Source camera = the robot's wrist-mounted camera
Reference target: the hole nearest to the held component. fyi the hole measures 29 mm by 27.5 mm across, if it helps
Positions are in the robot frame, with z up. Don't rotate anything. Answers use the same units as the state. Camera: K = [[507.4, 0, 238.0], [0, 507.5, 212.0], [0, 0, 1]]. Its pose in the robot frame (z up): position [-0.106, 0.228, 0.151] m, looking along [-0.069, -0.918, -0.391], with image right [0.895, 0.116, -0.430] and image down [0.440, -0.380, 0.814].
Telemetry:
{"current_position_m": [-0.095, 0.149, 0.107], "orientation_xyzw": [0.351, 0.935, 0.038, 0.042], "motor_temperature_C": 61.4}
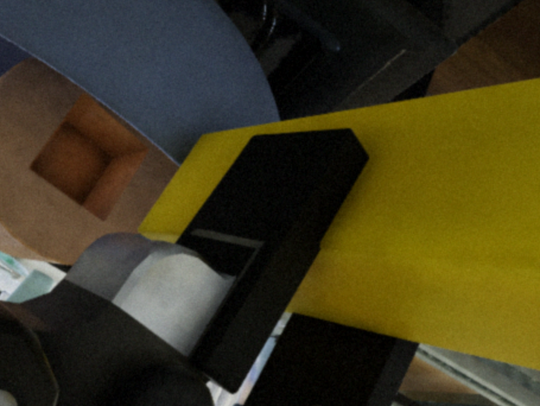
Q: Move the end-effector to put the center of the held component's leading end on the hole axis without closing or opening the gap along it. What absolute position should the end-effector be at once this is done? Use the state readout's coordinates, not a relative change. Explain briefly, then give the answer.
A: Now at [-0.095, 0.149, 0.107]
Move by [-0.011, 0.008, -0.013]
x: -0.095 - 0.011 = -0.106
y: 0.149 + 0.008 = 0.157
z: 0.107 - 0.013 = 0.094
=> [-0.106, 0.157, 0.094]
